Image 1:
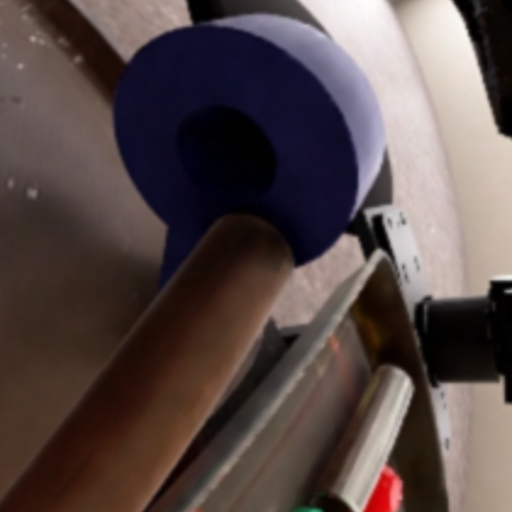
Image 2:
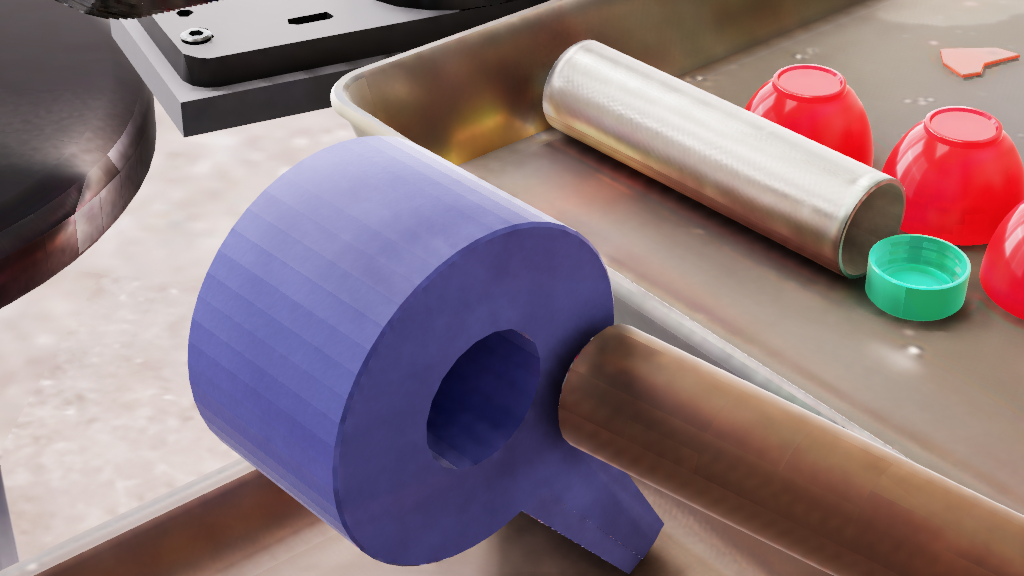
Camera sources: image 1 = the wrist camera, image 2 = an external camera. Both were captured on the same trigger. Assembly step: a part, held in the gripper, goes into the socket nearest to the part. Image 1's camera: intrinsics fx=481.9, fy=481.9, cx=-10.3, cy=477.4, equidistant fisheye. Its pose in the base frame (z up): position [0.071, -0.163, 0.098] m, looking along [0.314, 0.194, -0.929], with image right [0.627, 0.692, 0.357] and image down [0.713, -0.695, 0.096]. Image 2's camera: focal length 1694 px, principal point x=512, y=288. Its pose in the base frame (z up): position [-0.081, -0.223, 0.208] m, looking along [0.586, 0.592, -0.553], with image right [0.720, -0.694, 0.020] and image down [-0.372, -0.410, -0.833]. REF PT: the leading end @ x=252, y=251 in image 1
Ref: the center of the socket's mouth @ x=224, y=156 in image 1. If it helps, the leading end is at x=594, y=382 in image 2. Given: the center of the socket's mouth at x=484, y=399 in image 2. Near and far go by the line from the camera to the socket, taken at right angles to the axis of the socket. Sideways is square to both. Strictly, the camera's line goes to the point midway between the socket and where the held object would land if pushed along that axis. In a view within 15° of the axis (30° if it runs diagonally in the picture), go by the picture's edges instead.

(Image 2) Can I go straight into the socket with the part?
No. Tilt the part's rear end 5° down in the image, pivoting on its leading end. Shift the part 13.0 mm down in the image and 21.7 mm towards the camera. Then guide it straight in.
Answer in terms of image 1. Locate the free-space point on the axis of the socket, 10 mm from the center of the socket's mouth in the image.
x=206, y=168
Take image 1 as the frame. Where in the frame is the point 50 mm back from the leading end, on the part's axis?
x=165, y=379
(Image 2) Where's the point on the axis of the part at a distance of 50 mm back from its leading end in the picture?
x=829, y=497
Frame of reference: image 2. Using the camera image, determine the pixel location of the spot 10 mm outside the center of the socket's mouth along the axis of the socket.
x=525, y=426
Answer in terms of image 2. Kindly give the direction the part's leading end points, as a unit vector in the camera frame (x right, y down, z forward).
[-0.75, -0.35, 0.57]
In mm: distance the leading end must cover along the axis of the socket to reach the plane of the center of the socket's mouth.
3.2 mm
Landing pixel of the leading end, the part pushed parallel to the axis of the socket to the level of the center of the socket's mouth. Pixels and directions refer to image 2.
x=581, y=374
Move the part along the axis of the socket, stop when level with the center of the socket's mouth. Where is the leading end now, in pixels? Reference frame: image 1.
x=256, y=246
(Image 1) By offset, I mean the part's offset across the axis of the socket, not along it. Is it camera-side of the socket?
No.
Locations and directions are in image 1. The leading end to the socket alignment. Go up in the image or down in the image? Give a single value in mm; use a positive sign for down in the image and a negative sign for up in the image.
-21.6
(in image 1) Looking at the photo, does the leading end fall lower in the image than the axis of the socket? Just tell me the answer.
yes
